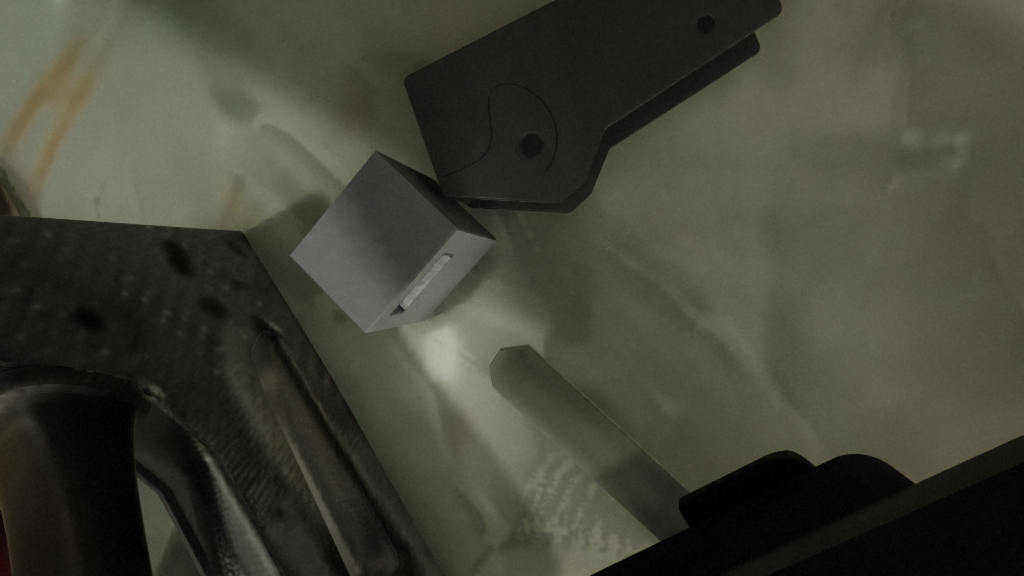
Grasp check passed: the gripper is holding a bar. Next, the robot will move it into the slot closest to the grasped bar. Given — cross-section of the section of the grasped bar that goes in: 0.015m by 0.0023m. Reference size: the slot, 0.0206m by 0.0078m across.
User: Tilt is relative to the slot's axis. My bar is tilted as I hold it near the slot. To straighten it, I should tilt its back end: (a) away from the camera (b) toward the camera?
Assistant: b
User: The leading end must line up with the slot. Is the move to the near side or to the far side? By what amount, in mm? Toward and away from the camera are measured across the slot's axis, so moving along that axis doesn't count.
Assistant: 3.0 mm to the near side
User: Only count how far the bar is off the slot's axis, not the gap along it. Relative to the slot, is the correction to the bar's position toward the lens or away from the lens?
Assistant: Toward the lens
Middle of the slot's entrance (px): (422, 284)
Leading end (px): (496, 353)
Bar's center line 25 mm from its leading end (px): (565, 418)
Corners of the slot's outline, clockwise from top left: (442, 255), (452, 256), (403, 311), (391, 313)
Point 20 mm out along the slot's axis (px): (475, 337)
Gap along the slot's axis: 26.4 mm
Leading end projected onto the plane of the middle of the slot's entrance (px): (426, 284)
